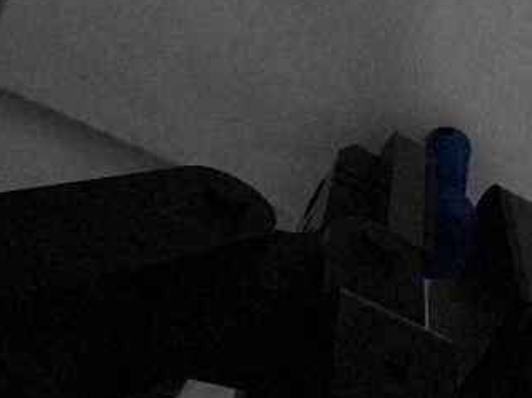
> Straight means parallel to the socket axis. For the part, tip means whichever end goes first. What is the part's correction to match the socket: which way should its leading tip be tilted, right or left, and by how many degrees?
Left, 14 degrees
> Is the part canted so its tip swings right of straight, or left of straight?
Right
